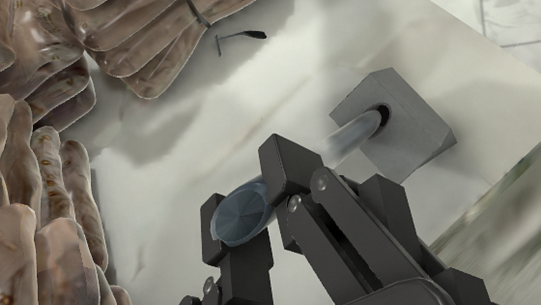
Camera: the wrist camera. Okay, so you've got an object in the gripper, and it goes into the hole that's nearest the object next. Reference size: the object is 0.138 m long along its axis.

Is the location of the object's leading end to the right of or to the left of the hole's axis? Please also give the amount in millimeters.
2.9 mm left
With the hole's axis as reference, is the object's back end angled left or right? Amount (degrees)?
0.9 degrees right
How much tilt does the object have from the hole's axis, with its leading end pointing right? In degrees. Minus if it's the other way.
-0.9
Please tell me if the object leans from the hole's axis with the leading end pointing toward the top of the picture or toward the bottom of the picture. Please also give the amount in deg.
0.8 degrees up
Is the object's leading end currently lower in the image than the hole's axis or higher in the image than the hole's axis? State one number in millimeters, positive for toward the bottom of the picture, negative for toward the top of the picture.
1.6
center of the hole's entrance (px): (373, 121)
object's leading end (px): (366, 125)
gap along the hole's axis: 3.3 mm
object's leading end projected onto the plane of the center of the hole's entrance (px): (368, 124)
